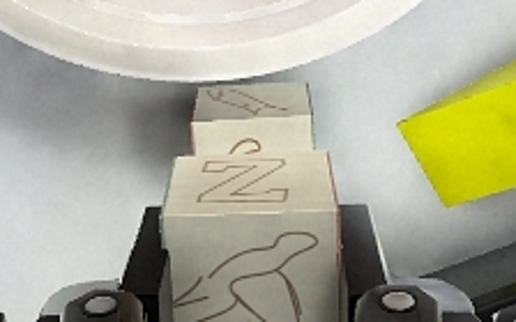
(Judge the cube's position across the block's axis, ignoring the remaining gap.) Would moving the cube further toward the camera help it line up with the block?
No

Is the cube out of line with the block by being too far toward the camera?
Yes

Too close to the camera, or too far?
Too close.
